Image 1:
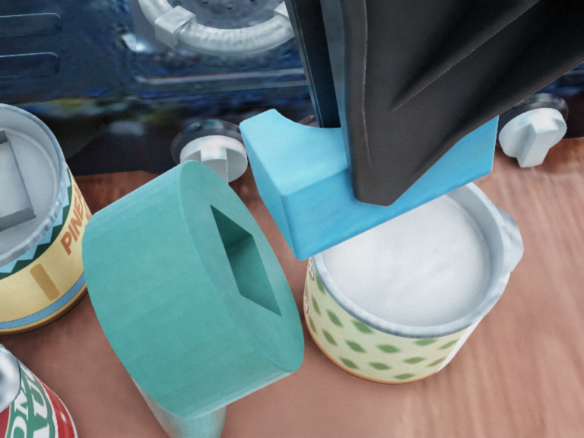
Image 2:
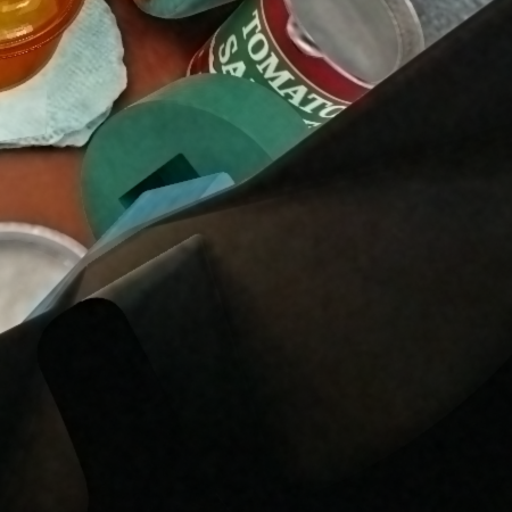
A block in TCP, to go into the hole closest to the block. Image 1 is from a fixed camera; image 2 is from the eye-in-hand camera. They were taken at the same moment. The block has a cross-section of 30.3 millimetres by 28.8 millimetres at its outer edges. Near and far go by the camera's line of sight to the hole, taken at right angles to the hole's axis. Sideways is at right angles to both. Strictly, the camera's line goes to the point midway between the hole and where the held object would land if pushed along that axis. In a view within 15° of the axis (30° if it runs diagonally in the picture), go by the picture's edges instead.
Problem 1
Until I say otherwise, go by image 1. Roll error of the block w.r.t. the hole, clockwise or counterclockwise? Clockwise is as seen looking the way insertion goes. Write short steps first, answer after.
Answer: Across its leading end, its midline runs from (247, 159) to (290, 232)
Matched to the hole, that would run from (245, 153) to (291, 237)
So it's rolled about 10° clockwise
Answer: Clockwise
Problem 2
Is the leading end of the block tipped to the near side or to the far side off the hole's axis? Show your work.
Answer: If it were straight, the block would be seen about 78° from end-on
It's seen about 97° from end-on
Its back end leans 97 - 78 = 19° to the far side, so its leading end points to the near side
Answer: Near side
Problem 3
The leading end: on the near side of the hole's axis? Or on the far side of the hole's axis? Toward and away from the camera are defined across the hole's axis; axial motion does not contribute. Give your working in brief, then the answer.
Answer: Image 1: leading end at (267, 193), hole at (246, 262)
Image 2: leading end at (219, 230), hole at (180, 218)
Let g be the gap along the axis, d the offset away from image 1's camera, and s the offset downward in image 1
s ≈ -14.3 mm
In image 1 it looks 13.5 mm out along the axis: 0.96 g + 0.29 d + 0.01 s = 13.5
In image 2 it looks -4.1 mm out along the axis: 0.64 g + 0.74 d + 0.22 s = -4.1
Solving: g = 19.8 mm, d = -18.4 mm
Answer: Near side
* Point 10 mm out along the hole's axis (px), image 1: (275, 247)
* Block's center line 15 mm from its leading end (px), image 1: (317, 171)
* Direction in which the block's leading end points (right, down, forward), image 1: [-0.90, 0.41, -0.15]
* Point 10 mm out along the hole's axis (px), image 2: (164, 236)
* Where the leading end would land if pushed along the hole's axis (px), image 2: (246, 191)
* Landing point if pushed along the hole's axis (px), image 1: (206, 227)
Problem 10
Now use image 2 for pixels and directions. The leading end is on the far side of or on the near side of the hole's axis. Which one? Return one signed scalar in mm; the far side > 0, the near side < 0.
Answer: -21.5
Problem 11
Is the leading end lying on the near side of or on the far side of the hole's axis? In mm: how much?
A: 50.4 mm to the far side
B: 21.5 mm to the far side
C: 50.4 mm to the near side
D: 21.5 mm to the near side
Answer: D
